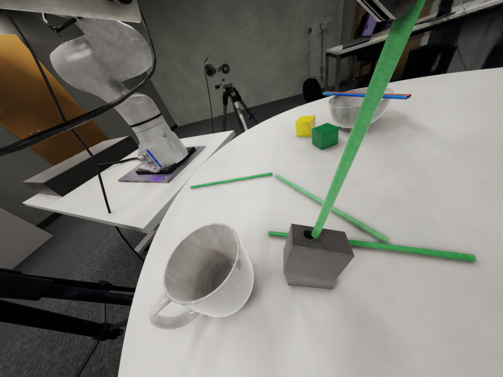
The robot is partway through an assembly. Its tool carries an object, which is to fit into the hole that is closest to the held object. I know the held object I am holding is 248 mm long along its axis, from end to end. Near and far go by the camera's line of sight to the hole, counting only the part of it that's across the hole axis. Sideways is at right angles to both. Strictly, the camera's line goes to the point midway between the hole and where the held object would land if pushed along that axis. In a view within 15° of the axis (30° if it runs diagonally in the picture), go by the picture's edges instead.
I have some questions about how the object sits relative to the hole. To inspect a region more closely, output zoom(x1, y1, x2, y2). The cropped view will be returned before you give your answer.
zoom(260, 180, 360, 280)
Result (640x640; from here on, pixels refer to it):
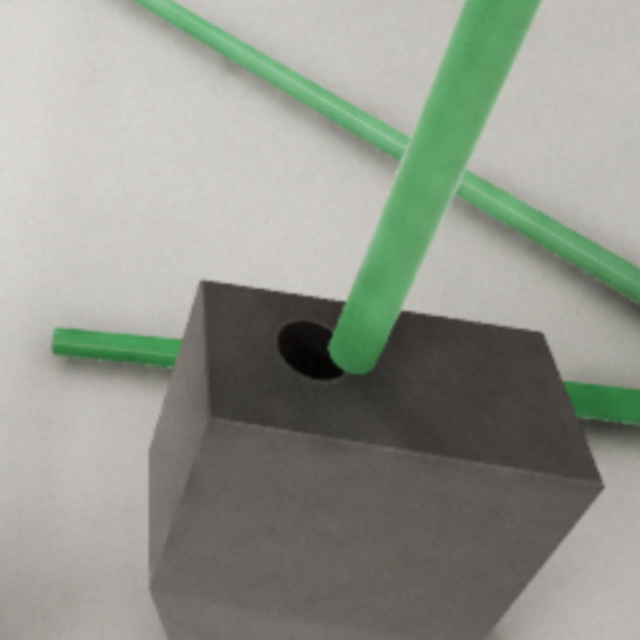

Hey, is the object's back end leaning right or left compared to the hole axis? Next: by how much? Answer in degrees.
Left, 1°

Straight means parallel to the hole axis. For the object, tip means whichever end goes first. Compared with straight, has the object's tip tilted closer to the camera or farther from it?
Farther from the camera.

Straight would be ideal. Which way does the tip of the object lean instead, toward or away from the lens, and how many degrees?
Away from the lens, 8°

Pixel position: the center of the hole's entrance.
(312, 350)

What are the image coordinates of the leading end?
(352, 353)

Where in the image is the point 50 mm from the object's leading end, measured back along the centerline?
(436, 152)

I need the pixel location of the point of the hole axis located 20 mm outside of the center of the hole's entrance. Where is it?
(346, 269)

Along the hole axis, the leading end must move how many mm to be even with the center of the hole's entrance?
1.5 mm

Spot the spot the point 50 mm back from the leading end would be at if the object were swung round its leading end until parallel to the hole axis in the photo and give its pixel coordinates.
(457, 125)

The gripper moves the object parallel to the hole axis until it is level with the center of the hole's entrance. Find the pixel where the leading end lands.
(350, 358)

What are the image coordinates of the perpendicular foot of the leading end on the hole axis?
(315, 344)
